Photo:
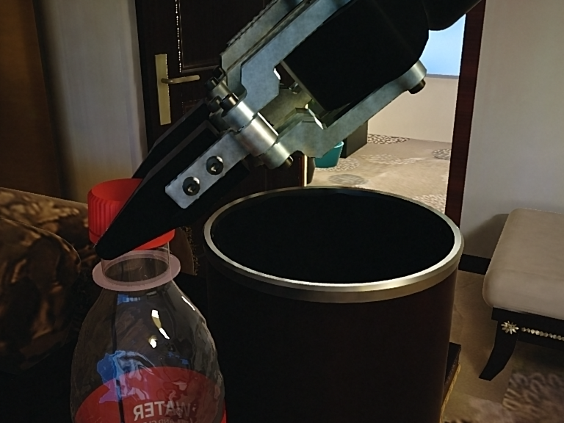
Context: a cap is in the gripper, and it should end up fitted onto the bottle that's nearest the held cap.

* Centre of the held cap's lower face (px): (132, 234)
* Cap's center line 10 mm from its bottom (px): (131, 208)
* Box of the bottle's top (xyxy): [92, 249, 179, 287]
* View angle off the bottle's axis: 64 degrees
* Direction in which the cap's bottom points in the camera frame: [-0.05, 0.94, 0.34]
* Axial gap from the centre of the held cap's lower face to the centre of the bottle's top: 13.3 mm
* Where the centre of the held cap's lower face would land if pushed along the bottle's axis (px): (135, 266)
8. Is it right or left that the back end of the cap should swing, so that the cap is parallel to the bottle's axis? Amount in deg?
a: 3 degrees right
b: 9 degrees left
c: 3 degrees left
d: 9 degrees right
c
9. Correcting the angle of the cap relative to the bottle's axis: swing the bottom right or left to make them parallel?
Right
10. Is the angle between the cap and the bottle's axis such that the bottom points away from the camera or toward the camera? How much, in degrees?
Toward, 1 degree
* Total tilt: 3 degrees
